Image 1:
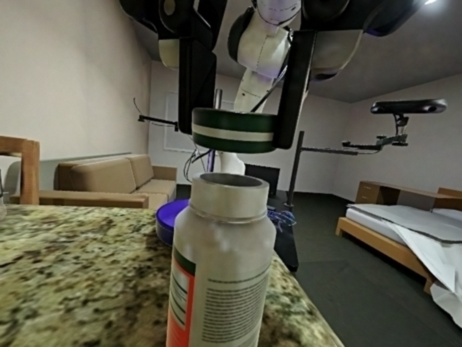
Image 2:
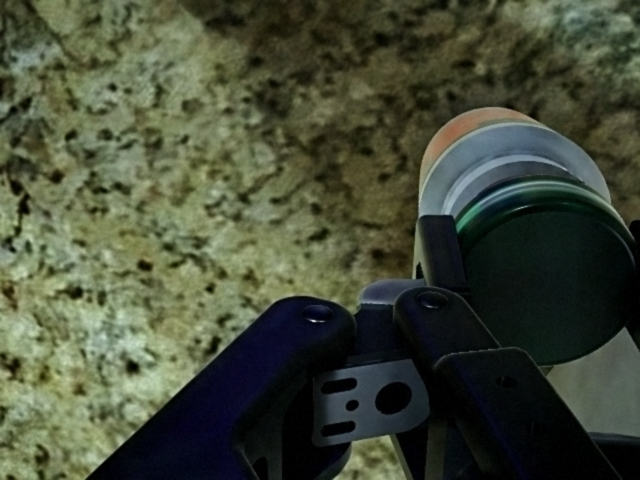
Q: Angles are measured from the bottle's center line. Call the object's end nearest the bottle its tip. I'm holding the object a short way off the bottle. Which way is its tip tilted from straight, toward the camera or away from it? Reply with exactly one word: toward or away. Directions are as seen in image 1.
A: away
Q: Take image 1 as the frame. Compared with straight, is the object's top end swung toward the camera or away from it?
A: The top end is swung toward the camera.
